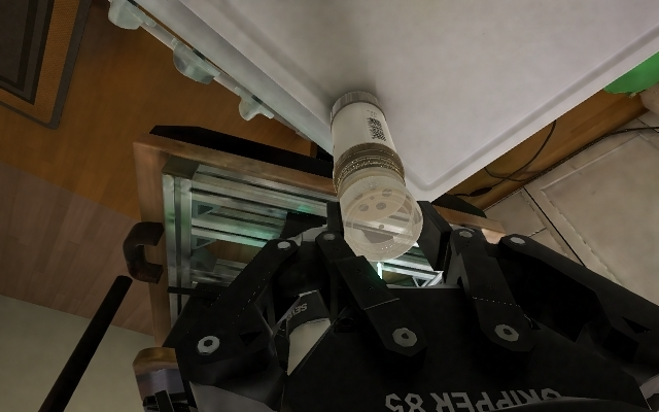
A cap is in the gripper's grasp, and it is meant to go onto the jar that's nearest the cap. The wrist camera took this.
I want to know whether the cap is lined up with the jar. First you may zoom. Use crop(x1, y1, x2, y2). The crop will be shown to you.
crop(320, 130, 440, 250)
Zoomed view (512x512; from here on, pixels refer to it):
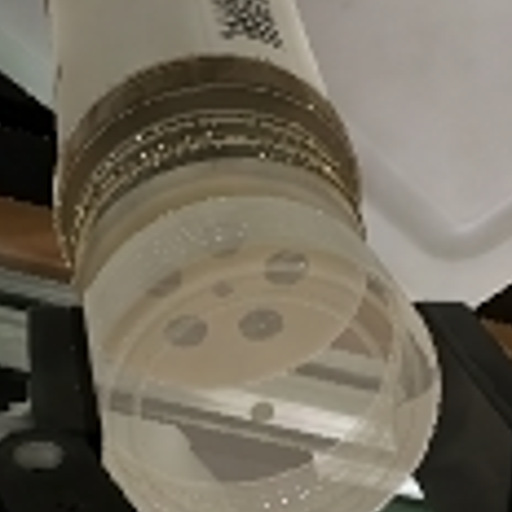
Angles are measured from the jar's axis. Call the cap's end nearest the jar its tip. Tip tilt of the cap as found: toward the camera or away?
As found, the tip is tilted 17° away from the camera.
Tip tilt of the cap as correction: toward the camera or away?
As correction, the tip should be tilted 17° toward the camera.
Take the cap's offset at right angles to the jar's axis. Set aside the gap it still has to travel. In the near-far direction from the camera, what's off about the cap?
It's too far from the camera.
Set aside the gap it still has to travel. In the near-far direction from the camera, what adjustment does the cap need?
Move it nearer the camera.
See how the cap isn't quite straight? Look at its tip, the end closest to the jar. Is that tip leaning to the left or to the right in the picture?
Left
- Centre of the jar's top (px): (223, 290)
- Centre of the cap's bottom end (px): (236, 350)
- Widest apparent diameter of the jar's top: 293 px
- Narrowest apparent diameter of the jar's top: 216 px
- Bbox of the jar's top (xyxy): [80, 172, 367, 390]
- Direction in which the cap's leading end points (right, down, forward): [-0.04, -0.42, 0.91]
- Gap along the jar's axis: 7.4 mm
